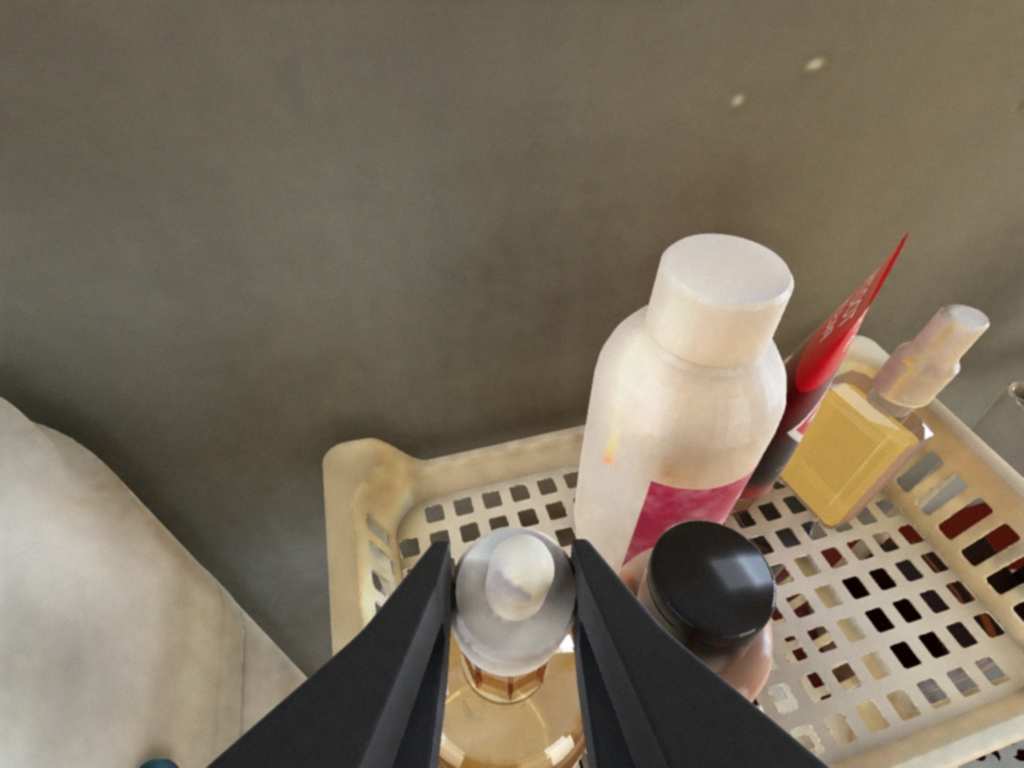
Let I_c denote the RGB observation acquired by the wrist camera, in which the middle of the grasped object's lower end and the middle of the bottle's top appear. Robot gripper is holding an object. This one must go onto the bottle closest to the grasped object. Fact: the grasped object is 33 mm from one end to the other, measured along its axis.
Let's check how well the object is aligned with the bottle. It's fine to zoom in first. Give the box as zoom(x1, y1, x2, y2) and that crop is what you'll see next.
zoom(400, 490, 670, 760)
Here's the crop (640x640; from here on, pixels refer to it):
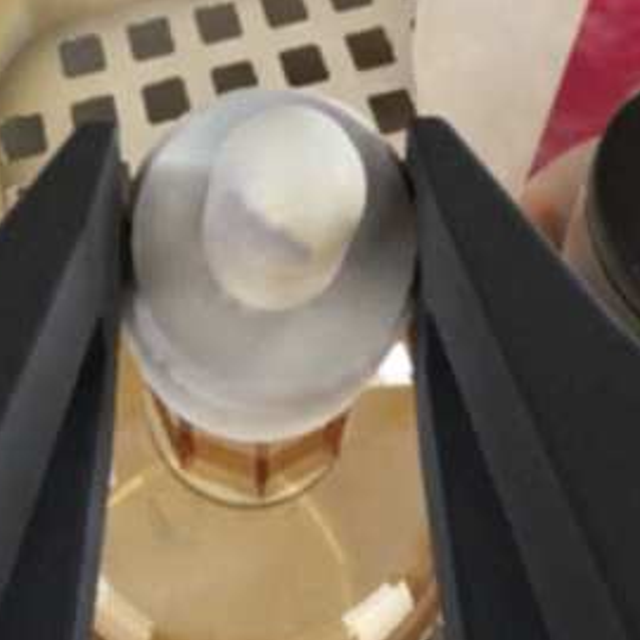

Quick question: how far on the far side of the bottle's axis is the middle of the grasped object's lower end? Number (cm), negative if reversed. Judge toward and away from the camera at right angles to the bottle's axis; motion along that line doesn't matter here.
0.31

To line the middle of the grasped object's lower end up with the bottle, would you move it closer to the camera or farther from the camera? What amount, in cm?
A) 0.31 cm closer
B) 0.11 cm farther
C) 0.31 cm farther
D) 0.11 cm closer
A

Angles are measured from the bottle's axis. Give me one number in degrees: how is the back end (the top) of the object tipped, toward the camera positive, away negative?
+11°

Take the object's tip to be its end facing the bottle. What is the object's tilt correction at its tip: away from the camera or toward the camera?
The tip needs 11° toward the camera.

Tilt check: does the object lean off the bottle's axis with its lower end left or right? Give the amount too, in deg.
0°

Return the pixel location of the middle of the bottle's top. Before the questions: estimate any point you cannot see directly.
(253, 333)

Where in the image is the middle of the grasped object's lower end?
(259, 283)

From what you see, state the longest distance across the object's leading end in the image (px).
299 px

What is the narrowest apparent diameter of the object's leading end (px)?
278 px

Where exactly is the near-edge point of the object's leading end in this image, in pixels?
(258, 442)

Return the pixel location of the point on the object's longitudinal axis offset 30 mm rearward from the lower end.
(261, 199)

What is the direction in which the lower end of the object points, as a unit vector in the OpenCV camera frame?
[-0.01, 0.54, 0.84]

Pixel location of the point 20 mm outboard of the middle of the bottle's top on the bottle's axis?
(253, 241)

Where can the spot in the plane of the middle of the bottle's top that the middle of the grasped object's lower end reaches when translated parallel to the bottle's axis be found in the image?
(259, 297)
